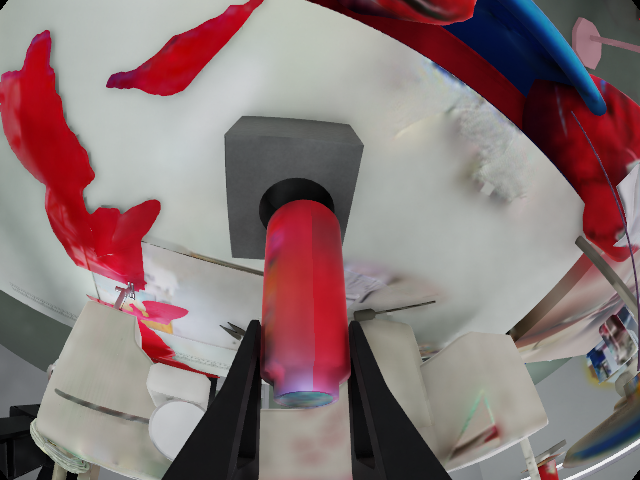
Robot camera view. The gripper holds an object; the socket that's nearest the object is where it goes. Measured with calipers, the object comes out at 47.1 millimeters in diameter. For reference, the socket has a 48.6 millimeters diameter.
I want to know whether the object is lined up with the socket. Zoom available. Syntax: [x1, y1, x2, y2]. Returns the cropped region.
[130, 80, 510, 460]
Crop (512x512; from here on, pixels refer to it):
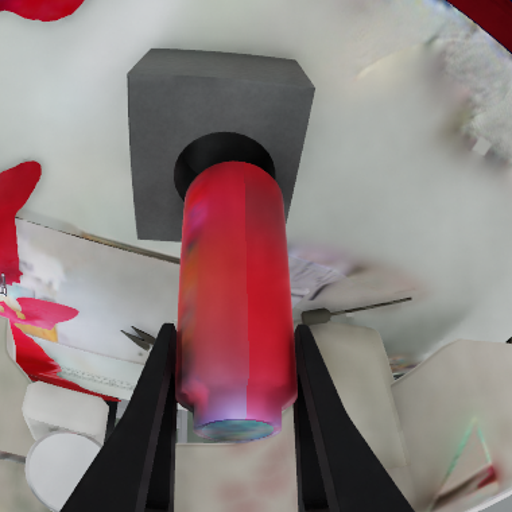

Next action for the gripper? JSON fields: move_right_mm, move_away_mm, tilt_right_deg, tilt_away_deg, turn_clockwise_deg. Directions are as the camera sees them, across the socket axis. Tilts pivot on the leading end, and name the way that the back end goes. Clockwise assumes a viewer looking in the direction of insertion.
{"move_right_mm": -4.4, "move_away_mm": -10.9, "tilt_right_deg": 1, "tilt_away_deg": 0, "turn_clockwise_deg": 0}

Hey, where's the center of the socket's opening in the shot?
(224, 178)

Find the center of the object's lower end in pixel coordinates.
(233, 200)

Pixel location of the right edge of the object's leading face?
(280, 200)

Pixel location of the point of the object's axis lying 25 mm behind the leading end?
(234, 234)

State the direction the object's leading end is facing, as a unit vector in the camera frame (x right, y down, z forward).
[-0.05, -0.62, 0.78]

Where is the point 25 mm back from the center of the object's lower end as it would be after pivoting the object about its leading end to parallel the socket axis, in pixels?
(234, 234)

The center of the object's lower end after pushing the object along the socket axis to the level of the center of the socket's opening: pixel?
(233, 197)
